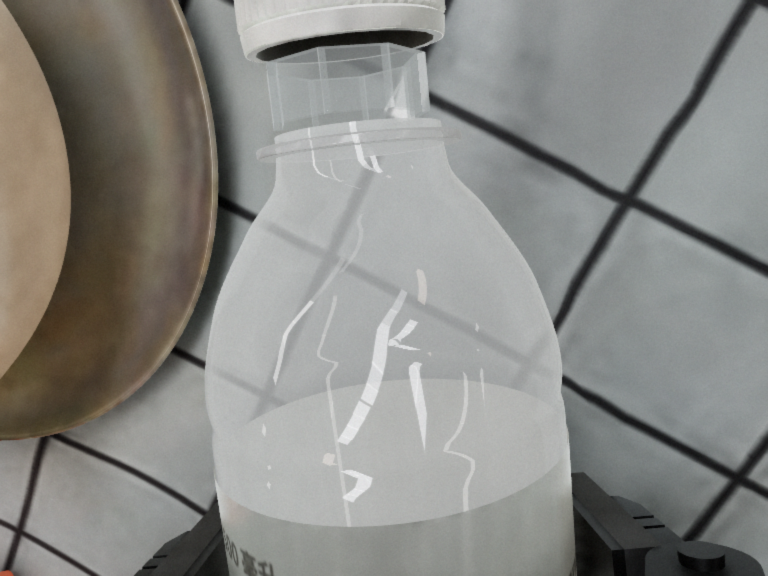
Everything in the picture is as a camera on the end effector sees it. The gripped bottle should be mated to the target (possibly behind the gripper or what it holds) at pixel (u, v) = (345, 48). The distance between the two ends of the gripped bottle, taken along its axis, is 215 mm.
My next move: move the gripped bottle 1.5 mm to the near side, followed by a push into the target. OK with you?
No. Swing the gripped bottle's rear end 5° to the far side, pivoting on its leading end. Then make that move, and push it straight in.
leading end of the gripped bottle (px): [343, 64]
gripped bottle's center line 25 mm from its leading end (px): [361, 231]
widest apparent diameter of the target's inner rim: 178 px
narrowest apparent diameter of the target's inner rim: 26 px
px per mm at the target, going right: 6.8
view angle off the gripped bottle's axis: 78°
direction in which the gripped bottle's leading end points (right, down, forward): [-0.10, -0.98, -0.15]
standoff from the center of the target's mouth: 2.0 mm
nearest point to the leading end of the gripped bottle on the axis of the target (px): [346, 62]
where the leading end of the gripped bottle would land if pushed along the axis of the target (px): [341, 50]
